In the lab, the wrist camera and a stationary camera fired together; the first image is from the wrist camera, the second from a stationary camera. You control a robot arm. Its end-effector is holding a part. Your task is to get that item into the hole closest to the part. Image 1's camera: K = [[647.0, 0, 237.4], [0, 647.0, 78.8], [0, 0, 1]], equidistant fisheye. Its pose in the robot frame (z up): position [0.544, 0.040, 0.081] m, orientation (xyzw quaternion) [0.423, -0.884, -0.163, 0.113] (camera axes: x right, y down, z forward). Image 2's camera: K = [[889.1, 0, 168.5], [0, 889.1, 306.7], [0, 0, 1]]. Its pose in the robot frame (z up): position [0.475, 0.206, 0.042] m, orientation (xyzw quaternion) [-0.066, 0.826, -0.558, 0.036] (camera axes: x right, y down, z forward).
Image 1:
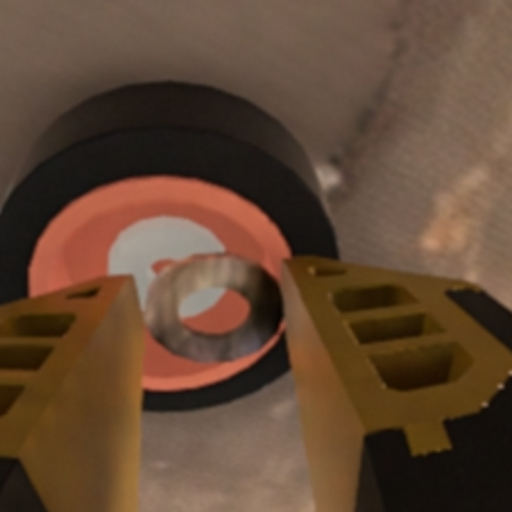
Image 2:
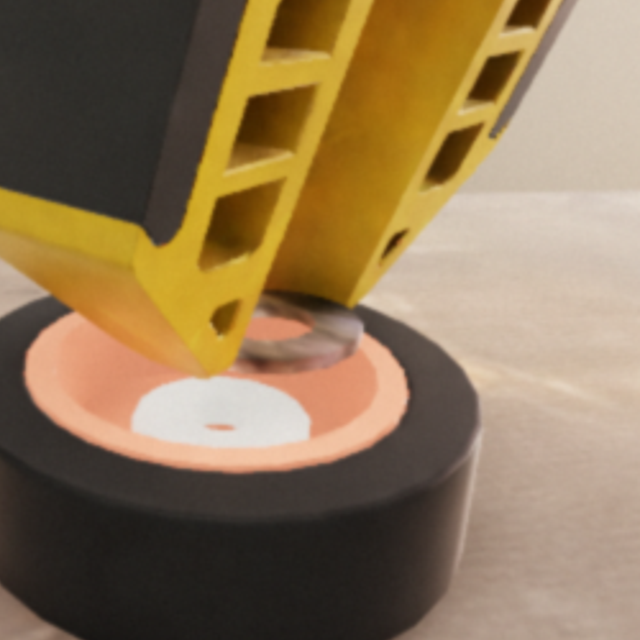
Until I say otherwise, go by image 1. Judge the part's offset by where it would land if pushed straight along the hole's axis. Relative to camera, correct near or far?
Near
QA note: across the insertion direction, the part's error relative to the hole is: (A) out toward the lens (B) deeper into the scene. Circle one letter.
B
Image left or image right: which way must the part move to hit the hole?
Image left
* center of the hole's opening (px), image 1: (162,299)
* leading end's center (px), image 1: (214,307)
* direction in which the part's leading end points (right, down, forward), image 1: [-0.04, -0.34, 0.94]
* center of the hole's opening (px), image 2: (214,360)
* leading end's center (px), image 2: (267,335)
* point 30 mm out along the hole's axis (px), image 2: (222,138)
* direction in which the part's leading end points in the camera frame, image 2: [0.03, 0.93, 0.36]
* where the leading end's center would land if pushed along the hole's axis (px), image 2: (267,343)
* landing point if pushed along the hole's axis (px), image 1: (214,303)
